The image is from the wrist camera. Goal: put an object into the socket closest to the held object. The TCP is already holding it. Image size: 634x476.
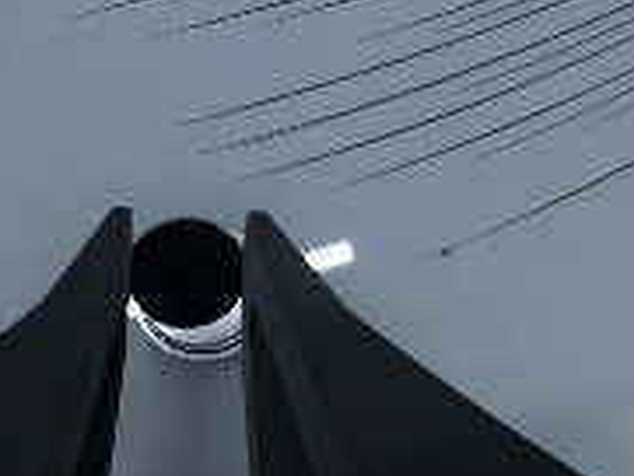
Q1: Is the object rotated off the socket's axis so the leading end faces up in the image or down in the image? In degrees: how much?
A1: Can't tell exactly from this view: somewhere between 30 degrees up and 17 degrees down. I'd look again from closer, or from another side.
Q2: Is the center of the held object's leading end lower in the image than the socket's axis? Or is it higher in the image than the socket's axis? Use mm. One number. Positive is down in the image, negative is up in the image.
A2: -0.1
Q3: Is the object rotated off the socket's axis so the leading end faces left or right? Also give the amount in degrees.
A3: Can't tell exactly from this view: somewhere between 23 degrees left and 24 degrees right. A closer look or another angle would help.
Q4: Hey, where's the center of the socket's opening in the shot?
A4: (200, 288)
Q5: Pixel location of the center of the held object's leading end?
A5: (186, 270)
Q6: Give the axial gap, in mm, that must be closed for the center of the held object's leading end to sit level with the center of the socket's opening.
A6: Unclear when looking along the axis: roughly 15 to 30 mm. A look from the side would help.
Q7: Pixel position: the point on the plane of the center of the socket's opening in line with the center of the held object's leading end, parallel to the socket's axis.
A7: (201, 287)
